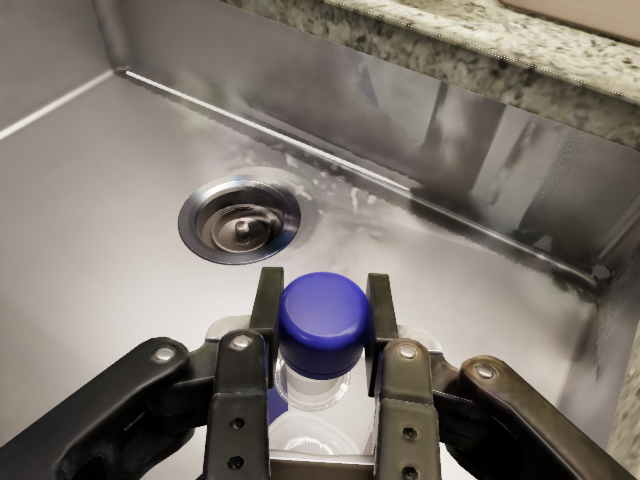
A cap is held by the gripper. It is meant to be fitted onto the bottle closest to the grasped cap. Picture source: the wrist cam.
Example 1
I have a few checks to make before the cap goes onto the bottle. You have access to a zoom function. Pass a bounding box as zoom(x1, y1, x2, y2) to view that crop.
zoom(230, 280, 380, 430)
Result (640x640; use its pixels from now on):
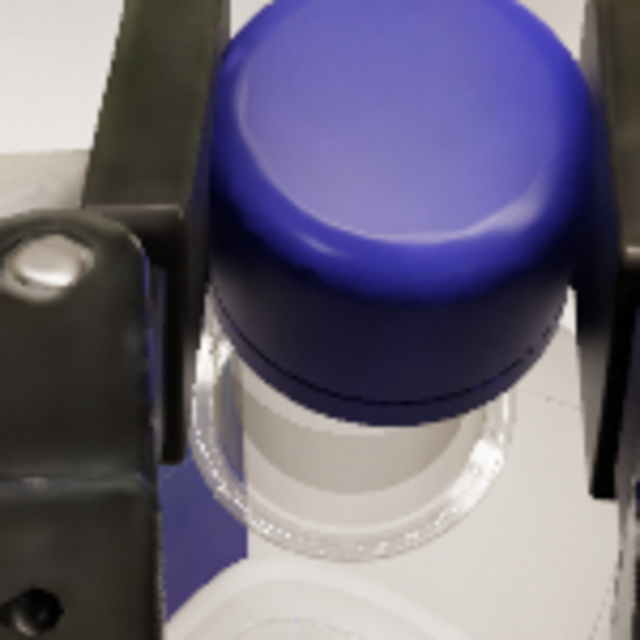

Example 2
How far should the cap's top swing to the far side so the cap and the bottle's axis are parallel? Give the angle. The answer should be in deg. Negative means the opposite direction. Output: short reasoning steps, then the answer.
If it were straight, the cap would be seen about 28° from end-on
It's seen about 31° from end-on
Its top leans 31 - 28 = 3° to the far side, so its leading end points to the near side
Answer: -3
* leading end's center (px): (387, 259)
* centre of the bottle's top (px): (356, 291)
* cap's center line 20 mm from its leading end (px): (400, 119)
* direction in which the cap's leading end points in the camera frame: [-0.05, 0.68, 0.73]
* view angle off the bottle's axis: 27°

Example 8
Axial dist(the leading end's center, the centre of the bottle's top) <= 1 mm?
no
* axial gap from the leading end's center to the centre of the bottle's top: 6.6 mm
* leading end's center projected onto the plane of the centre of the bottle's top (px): (385, 296)
